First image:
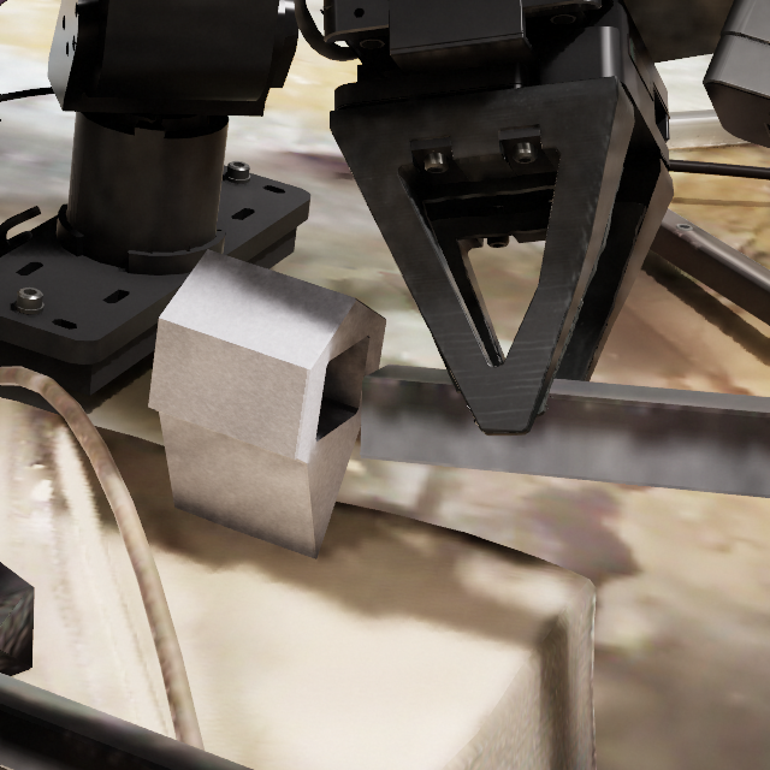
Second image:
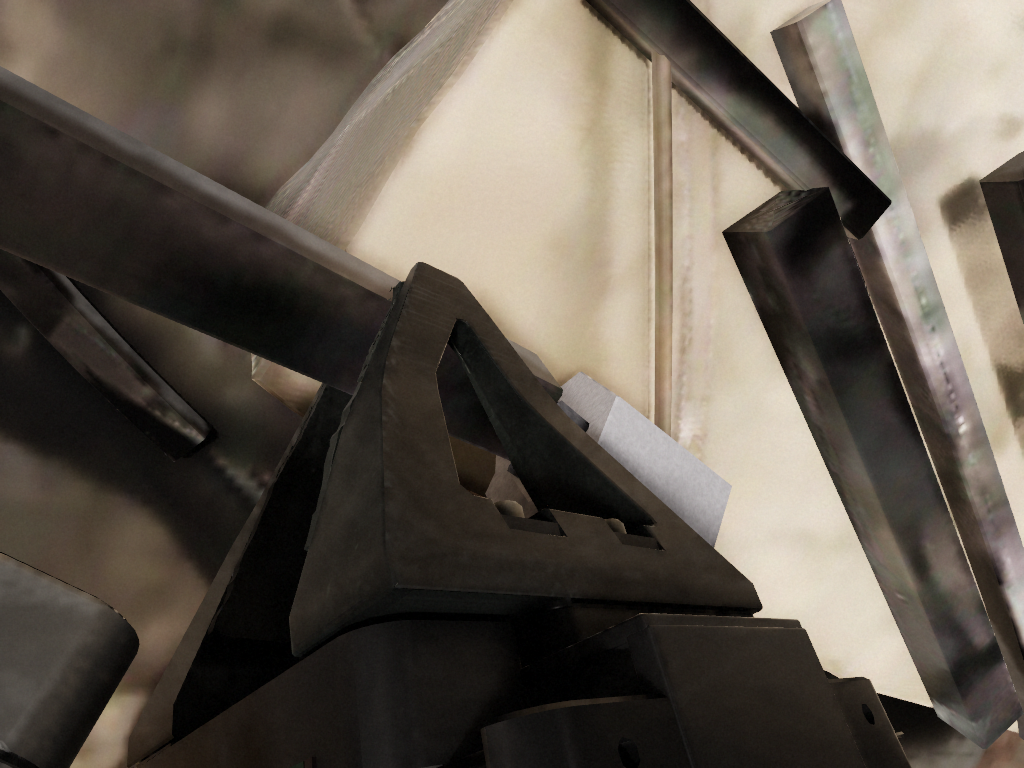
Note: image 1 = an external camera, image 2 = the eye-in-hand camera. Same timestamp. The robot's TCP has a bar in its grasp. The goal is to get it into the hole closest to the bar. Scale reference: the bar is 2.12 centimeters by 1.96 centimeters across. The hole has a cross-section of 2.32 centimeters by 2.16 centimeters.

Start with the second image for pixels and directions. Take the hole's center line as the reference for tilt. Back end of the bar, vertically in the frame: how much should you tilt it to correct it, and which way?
9.1°, up

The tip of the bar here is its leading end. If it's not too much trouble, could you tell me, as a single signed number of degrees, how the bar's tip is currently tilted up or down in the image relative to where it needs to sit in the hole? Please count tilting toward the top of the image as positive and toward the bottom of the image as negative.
+9.1°

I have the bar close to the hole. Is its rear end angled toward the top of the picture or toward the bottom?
Bottom

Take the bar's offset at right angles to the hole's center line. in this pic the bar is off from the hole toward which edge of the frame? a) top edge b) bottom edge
a

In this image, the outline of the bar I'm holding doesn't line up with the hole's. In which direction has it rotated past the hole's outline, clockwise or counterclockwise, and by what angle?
Clockwise, 10.3°.

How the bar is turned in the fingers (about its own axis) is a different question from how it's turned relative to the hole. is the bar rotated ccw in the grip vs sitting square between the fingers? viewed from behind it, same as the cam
yes

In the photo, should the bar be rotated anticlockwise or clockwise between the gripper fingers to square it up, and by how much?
It should be rotated 22.8° clockwise between the fingers.

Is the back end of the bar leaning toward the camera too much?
Yes

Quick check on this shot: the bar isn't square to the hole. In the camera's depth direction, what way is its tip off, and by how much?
Away from the camera, 9.9°

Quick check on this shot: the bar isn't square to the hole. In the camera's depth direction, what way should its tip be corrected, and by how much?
Toward the camera, 9.9°
